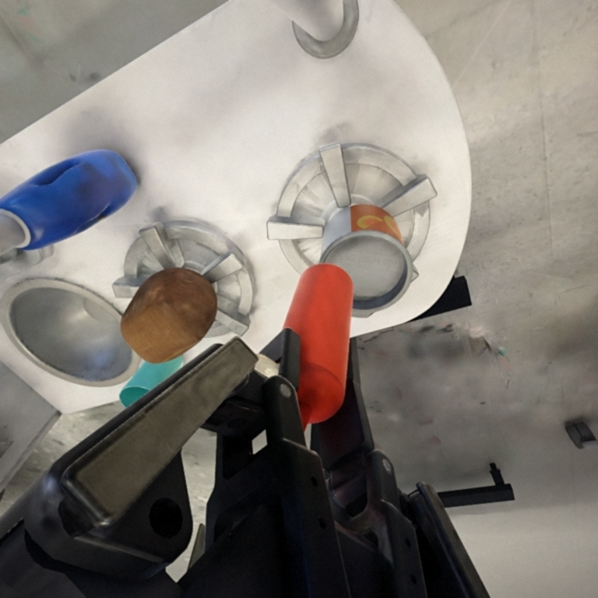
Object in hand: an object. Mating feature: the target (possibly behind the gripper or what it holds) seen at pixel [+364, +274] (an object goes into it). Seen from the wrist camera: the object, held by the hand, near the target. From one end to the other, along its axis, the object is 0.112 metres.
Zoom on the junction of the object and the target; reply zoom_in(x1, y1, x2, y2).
zoom_in(140, 190, 490, 540)
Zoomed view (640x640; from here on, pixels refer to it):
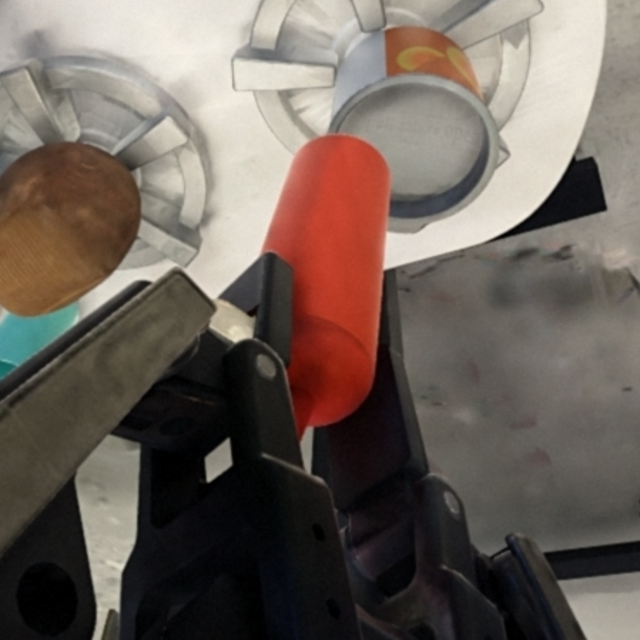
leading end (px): (340, 176)
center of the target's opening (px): (410, 155)
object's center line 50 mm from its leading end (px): (319, 273)
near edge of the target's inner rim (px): (409, 83)
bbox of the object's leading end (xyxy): [290, 132, 390, 216]
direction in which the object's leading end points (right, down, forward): [0.18, -0.56, 0.81]
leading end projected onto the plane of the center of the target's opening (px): (342, 133)
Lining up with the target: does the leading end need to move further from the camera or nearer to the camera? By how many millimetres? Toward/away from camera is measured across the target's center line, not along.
further, 11.1 mm
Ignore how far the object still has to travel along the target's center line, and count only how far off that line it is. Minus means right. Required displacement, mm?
-25.2 mm
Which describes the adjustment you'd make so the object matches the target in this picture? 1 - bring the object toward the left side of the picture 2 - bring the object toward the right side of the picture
2
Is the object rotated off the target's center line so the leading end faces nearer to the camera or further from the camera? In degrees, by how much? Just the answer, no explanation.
nearer, 1 degree
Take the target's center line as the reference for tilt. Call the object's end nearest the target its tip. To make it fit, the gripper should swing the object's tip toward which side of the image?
Left
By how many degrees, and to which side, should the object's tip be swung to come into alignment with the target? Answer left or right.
5 degrees, left
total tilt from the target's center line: 5 degrees
